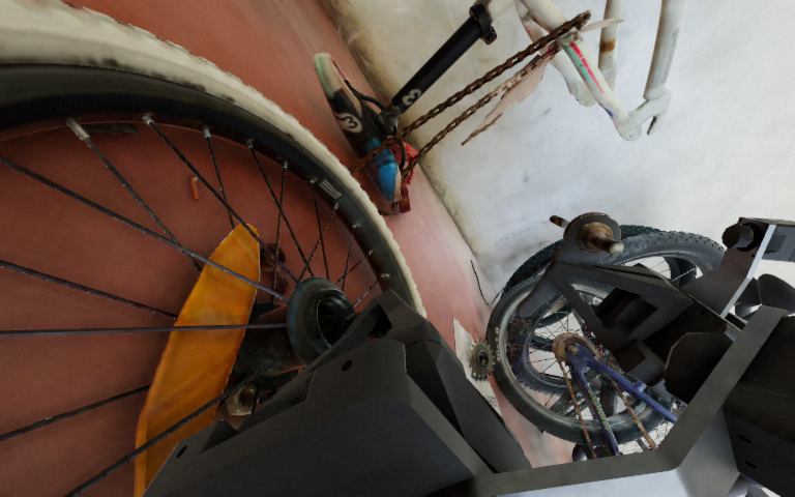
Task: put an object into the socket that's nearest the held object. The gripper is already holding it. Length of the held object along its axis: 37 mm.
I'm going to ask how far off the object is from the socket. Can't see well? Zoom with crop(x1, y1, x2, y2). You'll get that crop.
crop(270, 250, 450, 430)
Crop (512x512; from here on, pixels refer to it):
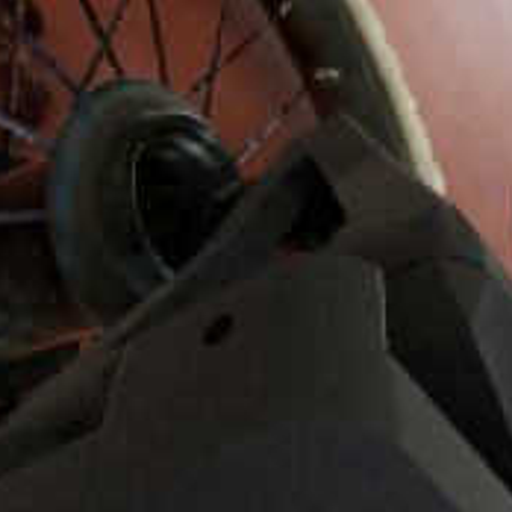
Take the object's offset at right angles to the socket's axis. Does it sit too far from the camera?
Yes.
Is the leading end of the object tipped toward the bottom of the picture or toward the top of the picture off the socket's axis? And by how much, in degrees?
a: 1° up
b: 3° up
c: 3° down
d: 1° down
b
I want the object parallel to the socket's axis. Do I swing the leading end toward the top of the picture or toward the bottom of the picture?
down
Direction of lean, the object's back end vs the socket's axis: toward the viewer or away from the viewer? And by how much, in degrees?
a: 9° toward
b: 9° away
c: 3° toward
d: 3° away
a
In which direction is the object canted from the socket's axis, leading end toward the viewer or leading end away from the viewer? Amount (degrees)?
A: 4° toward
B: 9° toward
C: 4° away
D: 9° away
D
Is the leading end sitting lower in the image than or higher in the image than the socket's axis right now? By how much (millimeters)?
11 mm lower
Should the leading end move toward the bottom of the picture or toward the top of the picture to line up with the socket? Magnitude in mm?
11 mm up
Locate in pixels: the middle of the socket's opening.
(195, 197)
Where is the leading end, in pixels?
(237, 242)
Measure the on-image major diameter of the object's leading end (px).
114
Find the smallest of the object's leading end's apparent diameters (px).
80
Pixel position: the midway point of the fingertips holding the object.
(352, 173)
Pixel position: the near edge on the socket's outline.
(140, 213)
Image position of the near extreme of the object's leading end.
(197, 257)
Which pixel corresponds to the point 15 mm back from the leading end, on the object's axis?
(290, 229)
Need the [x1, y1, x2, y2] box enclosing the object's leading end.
[195, 187, 275, 300]
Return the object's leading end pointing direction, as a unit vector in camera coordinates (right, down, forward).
[-0.79, 0.34, 0.52]
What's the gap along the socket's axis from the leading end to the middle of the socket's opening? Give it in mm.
4 mm
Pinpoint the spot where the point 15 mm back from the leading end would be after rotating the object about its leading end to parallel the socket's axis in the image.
(296, 223)
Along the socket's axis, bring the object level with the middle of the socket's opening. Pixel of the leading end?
(223, 247)
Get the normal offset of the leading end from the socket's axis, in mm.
12
